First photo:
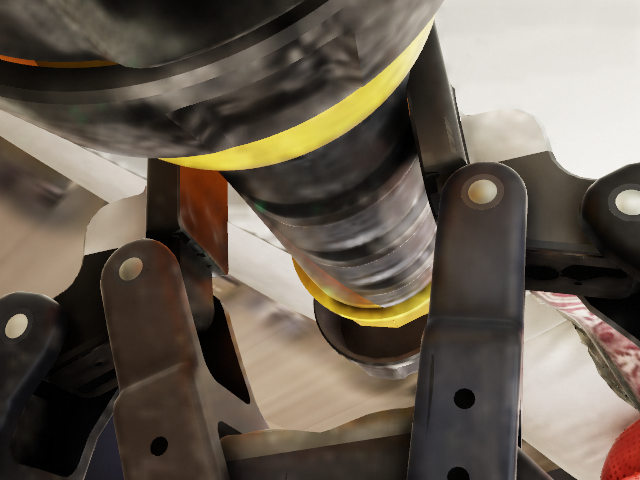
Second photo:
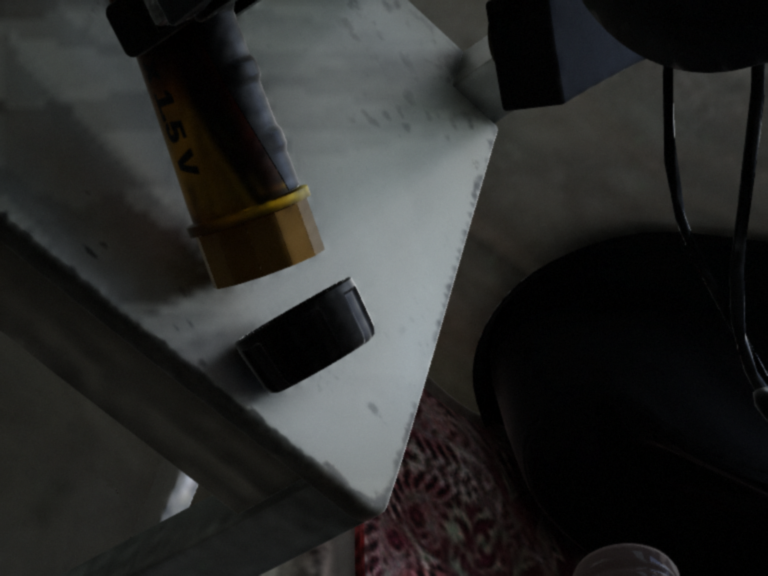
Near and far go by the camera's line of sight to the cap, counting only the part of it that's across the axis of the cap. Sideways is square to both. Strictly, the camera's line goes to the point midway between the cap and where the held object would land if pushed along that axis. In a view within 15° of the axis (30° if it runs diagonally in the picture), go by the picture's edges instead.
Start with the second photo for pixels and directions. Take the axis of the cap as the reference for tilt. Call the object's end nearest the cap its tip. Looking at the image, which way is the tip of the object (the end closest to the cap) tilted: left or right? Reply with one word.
left
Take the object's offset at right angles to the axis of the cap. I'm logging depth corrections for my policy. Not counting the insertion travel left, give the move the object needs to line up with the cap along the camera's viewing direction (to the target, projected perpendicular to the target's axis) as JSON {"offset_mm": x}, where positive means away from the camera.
{"offset_mm": -5.5}
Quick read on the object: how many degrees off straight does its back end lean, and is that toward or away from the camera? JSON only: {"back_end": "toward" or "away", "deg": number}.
{"back_end": "toward", "deg": 6}
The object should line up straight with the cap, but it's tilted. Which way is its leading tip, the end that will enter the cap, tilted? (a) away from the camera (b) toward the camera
a
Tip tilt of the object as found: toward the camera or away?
As found, the tip is tilted 6° away from the camera.
